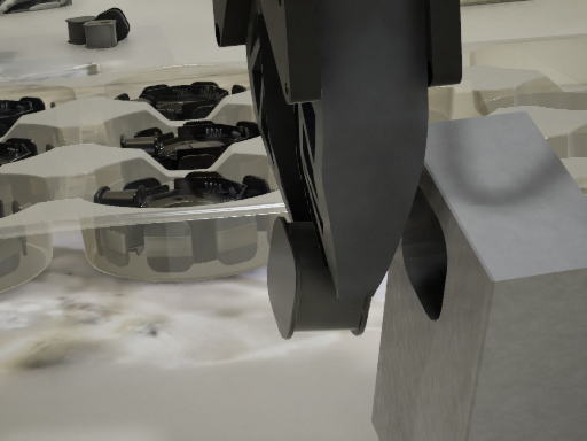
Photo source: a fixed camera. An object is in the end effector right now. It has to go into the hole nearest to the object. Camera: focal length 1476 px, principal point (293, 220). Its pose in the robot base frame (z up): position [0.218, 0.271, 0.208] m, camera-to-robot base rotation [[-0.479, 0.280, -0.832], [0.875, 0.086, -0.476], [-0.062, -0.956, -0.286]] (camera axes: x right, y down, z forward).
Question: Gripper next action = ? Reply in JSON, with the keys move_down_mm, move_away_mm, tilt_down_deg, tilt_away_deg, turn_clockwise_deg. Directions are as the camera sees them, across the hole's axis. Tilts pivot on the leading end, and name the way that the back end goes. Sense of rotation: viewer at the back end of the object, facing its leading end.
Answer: {"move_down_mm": -3.3, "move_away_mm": -10.6, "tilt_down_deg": 6, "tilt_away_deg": 1, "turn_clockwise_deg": 0}
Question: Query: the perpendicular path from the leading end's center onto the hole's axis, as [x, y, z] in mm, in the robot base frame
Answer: [6.4, 6.2, 6.6]
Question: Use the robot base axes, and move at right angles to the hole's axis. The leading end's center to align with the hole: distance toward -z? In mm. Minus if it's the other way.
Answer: -7
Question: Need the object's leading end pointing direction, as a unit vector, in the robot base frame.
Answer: [-0.68, 0.73, -0.10]
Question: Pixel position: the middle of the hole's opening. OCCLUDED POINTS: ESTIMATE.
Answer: (423, 251)
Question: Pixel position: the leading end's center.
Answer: (360, 274)
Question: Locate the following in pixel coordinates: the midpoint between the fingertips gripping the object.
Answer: (317, 287)
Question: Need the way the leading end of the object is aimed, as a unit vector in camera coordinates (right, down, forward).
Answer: [0.97, -0.04, 0.25]
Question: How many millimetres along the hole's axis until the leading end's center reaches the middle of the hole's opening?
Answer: 14 mm
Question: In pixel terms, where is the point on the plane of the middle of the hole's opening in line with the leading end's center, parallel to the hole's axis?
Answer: (412, 266)
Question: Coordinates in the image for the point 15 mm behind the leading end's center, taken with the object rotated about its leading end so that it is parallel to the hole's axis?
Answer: (304, 282)
